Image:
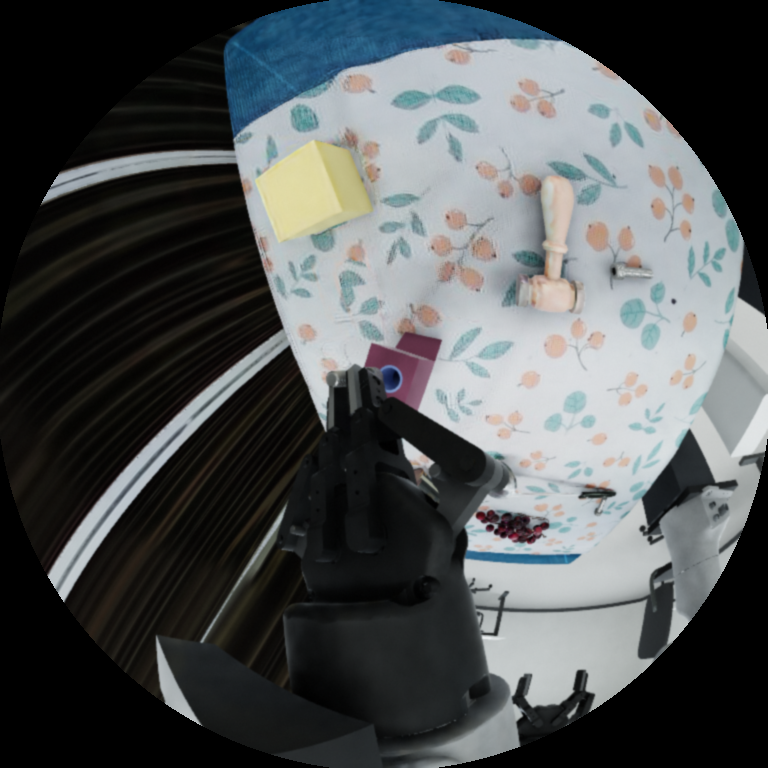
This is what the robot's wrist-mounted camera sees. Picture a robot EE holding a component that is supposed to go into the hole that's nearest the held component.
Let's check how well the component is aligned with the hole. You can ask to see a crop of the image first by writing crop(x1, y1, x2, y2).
crop(300, 310, 420, 430)
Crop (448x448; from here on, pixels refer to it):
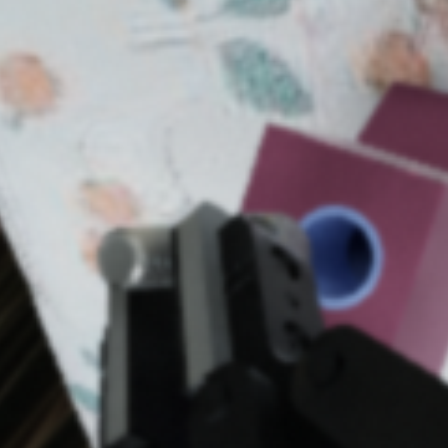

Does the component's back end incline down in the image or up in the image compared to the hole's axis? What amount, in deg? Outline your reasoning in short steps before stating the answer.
Leading end at (278, 254)
30 mm back along its center line: (189, 256)
If it were straight, that would be at (202, 259)
The difference has a component of 3.9 px up in the image
At about 5.89 px/mm, that's 3.9 / 5.89 = 0.7 mm
Its back end leans asin(0.7 / 30) = 1° that way, so its leading end points down in the image
Answer: 1° up

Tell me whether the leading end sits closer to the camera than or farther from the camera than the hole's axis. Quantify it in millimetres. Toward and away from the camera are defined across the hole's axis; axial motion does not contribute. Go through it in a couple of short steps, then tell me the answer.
Leading end at (278, 254), hole at (333, 257)
Gap along the axis ≈ 15.2 mm
Pushed straight in, it lands at (309, 252)
Its miss has a component of 24.0 px farther from the camera
Scale that way ≈ 4.41 px/mm
Offset = 24.0 / 4.41 = 5.4 mm
Answer: 5.4 mm farther

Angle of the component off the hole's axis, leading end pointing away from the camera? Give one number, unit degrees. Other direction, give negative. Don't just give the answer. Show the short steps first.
If it were straight, the component would be seen about 25° from end-on
It's seen about 30° from end-on
Its back end leans 30 - 25 = 5° farther from the camera, so its leading end points closer to the camera
Answer: -5

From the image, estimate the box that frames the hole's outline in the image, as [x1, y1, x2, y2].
[295, 215, 373, 299]

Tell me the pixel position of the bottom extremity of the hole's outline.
(337, 299)

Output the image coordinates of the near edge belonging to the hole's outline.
(373, 254)

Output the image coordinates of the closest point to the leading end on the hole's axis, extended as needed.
(304, 259)
